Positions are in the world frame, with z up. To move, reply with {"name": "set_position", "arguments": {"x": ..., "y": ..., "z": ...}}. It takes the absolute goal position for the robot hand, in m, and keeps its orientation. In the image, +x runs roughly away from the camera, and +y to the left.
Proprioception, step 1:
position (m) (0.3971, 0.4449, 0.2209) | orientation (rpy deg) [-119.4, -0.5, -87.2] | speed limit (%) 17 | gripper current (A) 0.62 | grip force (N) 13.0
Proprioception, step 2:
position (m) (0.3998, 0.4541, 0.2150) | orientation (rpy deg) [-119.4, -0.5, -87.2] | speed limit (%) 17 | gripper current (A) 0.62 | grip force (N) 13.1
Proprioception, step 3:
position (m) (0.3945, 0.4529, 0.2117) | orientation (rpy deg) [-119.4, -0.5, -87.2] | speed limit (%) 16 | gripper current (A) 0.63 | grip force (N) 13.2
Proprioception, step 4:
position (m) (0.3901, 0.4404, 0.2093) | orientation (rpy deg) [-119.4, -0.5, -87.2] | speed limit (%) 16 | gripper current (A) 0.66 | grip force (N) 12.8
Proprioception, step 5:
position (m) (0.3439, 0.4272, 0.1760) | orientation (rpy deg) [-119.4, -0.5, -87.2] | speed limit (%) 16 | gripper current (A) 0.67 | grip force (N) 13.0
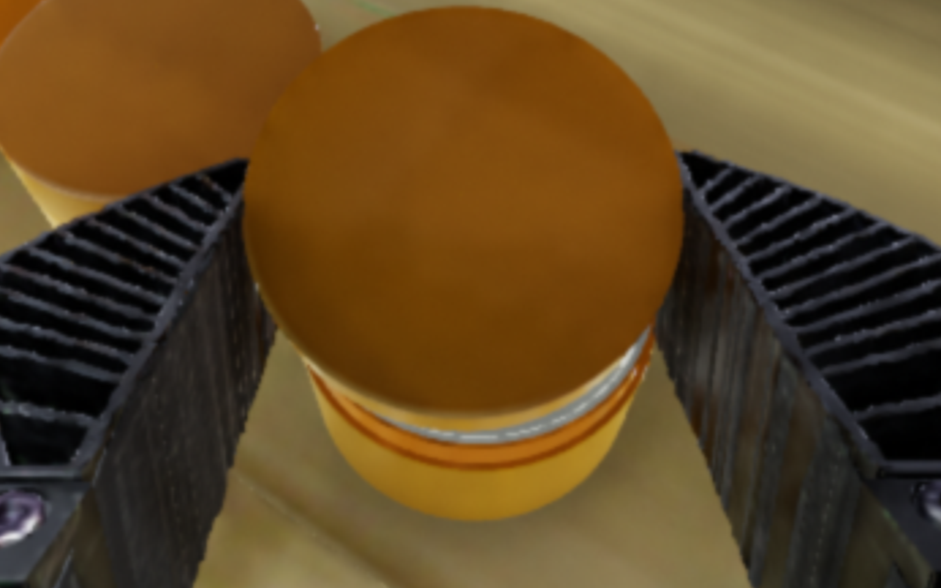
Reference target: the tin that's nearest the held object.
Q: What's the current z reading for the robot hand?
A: 0.1760 m

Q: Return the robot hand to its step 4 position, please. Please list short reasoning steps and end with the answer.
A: Now at (0.3439, 0.4272, 0.1760)
Move by (0.0462, 0.0132, 0.0333)
x: 0.3439 + 0.0462 = 0.3901
y: 0.4272 + 0.0132 = 0.4404
z: 0.1760 + 0.0333 = 0.2093
Answer: {"name": "set_position", "arguments": {"x": 0.3901, "y": 0.4404, "z": 0.2093}}

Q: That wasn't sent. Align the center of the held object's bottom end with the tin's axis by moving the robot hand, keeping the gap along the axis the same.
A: {"name": "set_position", "arguments": {"x": 0.3440, "y": 0.4251, "z": 0.1760}}

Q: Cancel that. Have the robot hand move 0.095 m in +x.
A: {"name": "set_position", "arguments": {"x": 0.4389, "y": 0.4272, "z": 0.1760}}
